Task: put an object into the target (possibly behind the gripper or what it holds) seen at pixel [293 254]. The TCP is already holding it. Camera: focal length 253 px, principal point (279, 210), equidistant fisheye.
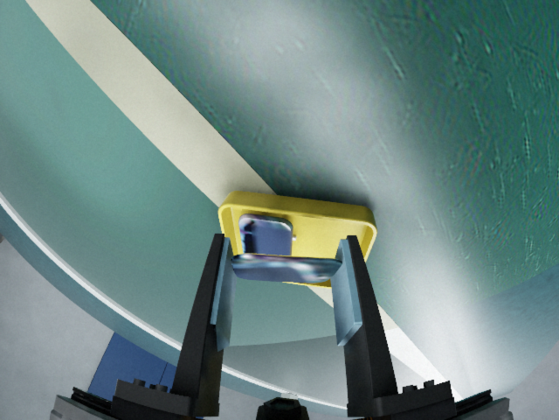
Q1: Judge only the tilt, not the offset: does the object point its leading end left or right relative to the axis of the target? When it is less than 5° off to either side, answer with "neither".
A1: Left
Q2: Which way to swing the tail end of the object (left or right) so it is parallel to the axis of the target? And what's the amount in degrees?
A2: Left, 10°
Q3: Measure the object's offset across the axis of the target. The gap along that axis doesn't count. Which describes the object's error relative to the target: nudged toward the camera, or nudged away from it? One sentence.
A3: It's nudged toward the camera.
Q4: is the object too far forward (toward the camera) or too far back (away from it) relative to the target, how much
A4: too far forward, 32.5 mm
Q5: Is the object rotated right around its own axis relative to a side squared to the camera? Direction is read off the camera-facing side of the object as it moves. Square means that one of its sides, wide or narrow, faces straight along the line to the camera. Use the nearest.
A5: Yes
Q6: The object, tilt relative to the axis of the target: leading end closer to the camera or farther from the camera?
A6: Closer
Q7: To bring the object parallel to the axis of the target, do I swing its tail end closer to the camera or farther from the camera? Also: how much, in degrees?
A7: Closer, 19°
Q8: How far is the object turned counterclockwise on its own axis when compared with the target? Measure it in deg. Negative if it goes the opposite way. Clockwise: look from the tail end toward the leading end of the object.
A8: -7
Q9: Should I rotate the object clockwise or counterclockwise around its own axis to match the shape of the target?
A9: Counterclockwise
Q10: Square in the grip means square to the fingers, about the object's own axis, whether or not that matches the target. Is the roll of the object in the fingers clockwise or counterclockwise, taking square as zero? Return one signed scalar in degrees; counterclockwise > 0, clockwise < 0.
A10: -6
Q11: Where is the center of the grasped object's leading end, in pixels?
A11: (285, 268)
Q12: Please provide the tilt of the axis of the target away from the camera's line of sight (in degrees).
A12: 51°
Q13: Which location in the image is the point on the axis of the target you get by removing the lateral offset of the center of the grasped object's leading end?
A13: (284, 302)
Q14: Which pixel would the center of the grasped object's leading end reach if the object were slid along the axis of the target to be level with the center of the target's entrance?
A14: (295, 216)
